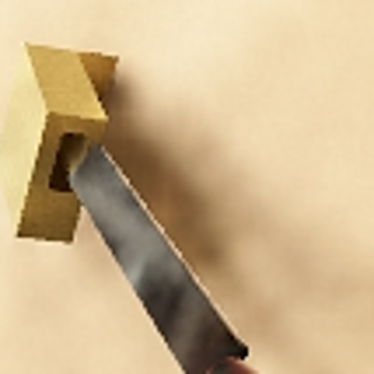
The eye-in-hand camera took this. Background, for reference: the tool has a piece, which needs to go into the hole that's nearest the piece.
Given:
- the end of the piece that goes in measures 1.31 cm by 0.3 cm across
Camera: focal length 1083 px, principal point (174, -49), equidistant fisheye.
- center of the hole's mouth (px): (68, 163)
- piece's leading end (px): (85, 162)
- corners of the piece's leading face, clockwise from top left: (95, 140), (104, 145), (74, 184), (65, 179)
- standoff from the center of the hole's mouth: 0.9 mm
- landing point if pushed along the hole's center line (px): (84, 160)
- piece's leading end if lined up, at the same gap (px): (69, 164)
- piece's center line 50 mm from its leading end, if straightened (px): (127, 271)
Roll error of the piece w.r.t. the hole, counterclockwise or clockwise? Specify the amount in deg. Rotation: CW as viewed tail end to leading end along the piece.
clockwise, 25 deg
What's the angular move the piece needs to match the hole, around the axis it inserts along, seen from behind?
25 degrees counterclockwise
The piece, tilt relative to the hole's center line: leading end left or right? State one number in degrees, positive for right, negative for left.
-5
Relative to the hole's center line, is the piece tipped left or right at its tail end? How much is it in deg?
right, 5 deg
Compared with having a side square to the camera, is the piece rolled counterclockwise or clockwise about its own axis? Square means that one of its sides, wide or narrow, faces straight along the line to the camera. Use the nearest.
counterclockwise
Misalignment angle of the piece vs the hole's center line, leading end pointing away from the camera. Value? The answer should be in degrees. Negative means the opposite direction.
+5
